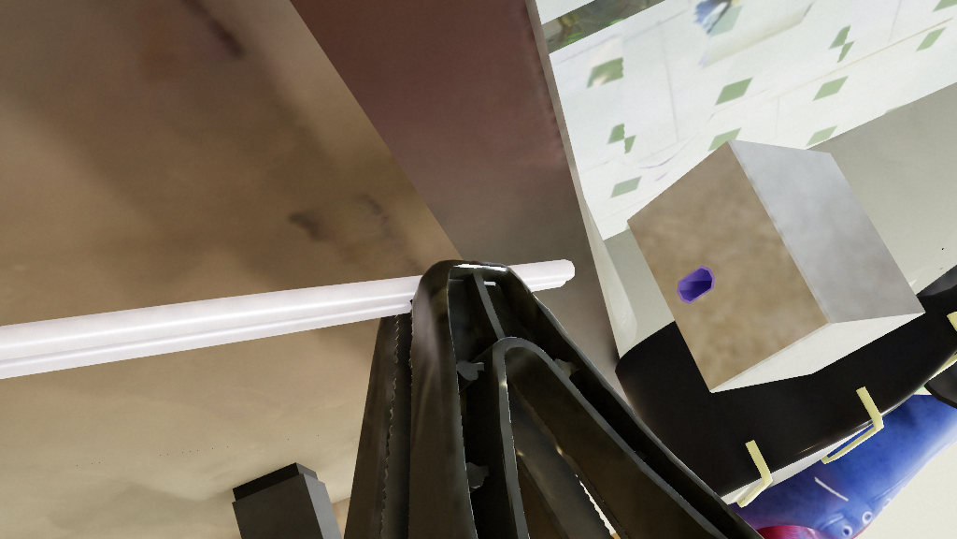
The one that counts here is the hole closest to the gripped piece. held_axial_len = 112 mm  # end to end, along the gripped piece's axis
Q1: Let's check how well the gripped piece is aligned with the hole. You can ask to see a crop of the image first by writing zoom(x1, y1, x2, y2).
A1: zoom(470, 120, 810, 460)
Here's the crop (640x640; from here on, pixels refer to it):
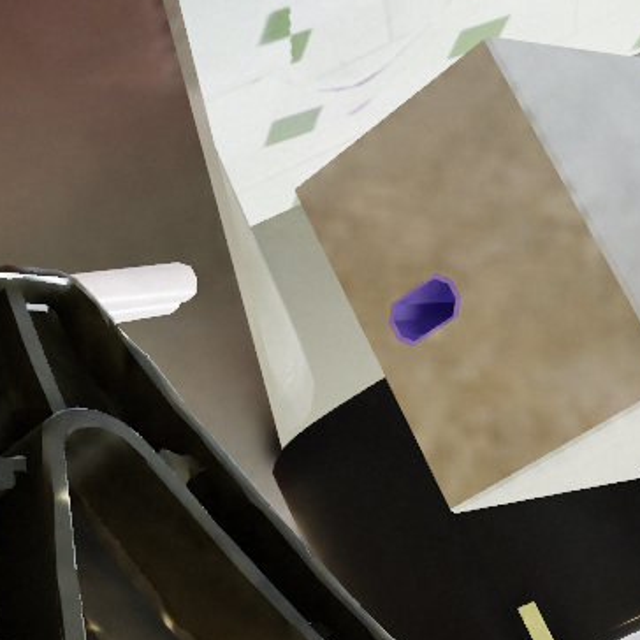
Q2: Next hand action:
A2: Swing the gripped piece's tail end 4° up in the image and 2° away from the camera, pivoting on its leading end. Shift the gripped piece 3 mm down in the image and 2 mm towards the camera. Then guide it straight in.
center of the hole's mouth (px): (424, 309)
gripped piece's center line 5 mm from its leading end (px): (134, 293)
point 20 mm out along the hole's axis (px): (288, 316)
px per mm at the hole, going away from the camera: 9.1
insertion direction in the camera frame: [0.73, -0.02, 0.68]
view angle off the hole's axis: 34°
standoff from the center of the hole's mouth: 32 mm
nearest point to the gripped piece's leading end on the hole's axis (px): (194, 321)
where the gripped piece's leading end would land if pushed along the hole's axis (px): (405, 281)
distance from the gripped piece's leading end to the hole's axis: 3 mm
